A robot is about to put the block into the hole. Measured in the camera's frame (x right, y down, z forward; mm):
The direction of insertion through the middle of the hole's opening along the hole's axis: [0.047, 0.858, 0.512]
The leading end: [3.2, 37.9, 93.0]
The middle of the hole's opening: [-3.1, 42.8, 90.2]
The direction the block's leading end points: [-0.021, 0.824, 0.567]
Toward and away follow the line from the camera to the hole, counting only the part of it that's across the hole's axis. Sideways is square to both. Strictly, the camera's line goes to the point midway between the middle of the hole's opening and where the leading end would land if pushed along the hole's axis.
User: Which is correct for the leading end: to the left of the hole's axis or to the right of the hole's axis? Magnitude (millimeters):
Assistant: right, 7 mm
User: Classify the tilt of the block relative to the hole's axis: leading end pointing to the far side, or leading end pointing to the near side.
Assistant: far side
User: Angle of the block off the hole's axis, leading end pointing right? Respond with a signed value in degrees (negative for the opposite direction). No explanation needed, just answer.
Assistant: -3.6
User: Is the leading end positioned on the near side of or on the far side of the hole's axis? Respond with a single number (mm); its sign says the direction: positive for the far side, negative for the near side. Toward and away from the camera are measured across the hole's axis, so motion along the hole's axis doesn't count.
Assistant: 5
